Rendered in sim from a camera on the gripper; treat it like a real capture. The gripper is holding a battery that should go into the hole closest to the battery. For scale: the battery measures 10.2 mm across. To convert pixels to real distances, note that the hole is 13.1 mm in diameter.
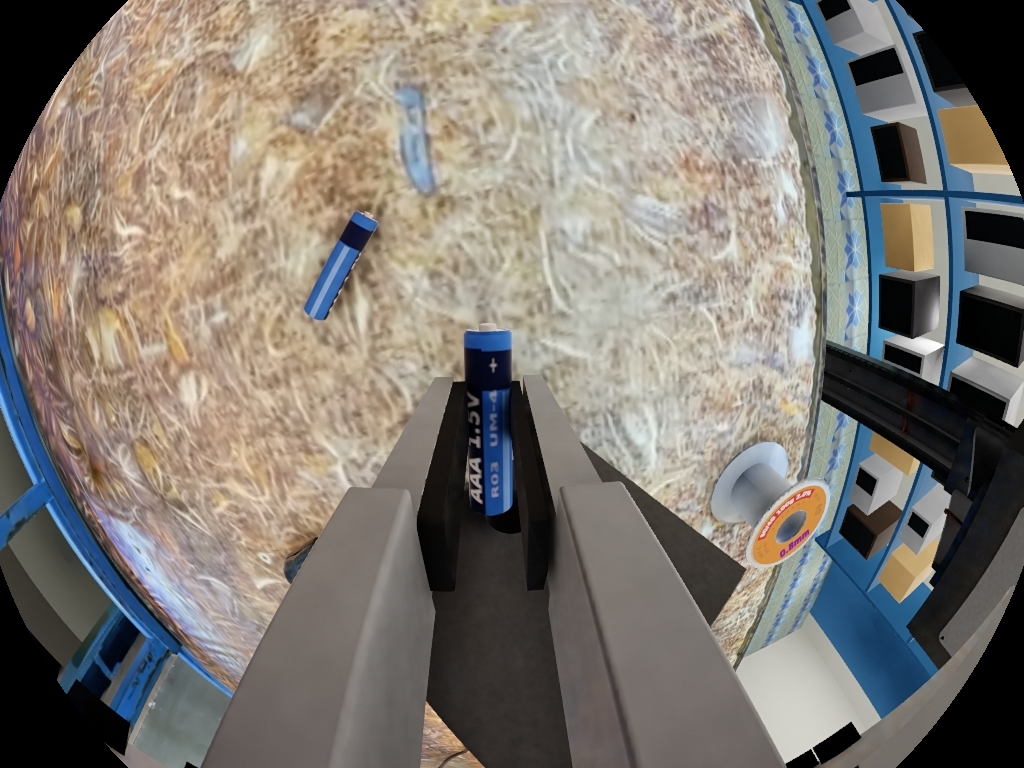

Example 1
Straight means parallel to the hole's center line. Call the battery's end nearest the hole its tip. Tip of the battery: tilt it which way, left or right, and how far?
2° to the left
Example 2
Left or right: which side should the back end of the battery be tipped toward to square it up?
Right
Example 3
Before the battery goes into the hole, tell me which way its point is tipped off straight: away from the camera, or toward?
Toward
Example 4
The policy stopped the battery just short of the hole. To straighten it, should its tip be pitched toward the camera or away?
Its tip should be pitched away from the camera.
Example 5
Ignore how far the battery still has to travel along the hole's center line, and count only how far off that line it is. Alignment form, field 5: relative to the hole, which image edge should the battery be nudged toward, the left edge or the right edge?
Right edge
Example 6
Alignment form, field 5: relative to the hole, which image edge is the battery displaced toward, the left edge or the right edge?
Left edge
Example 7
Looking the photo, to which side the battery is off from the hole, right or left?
Left
